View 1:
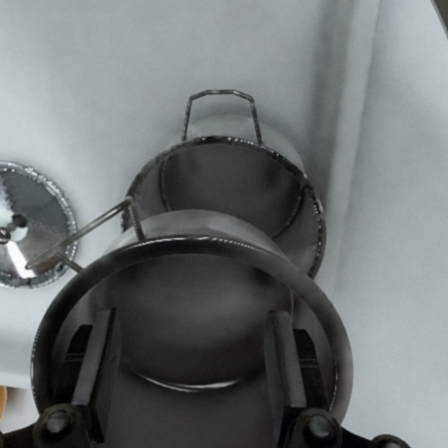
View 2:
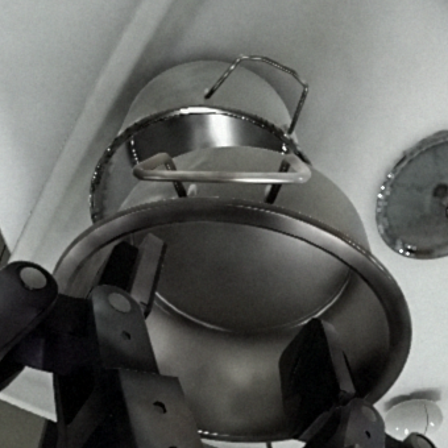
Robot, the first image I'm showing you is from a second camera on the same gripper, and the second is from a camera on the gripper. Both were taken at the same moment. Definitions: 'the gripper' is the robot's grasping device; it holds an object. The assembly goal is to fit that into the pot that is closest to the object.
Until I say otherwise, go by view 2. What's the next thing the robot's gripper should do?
Swing the object's tail end 8° right, pivoting on its leading end. Move the object 13.5 mm left and 8.2 mm away from the camera. Then push it straight in.
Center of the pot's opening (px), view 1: [221, 237]
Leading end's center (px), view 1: [194, 304]
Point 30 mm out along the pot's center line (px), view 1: [214, 271]
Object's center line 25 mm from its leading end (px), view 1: [193, 344]
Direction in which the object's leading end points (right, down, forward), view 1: [0.00, -0.26, 0.96]
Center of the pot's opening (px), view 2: [203, 215]
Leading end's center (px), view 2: [240, 253]
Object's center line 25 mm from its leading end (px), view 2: [231, 305]
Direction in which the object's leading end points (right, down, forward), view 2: [0.13, -0.42, 0.90]
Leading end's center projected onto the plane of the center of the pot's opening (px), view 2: [237, 198]
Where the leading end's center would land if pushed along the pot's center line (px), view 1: [204, 261]
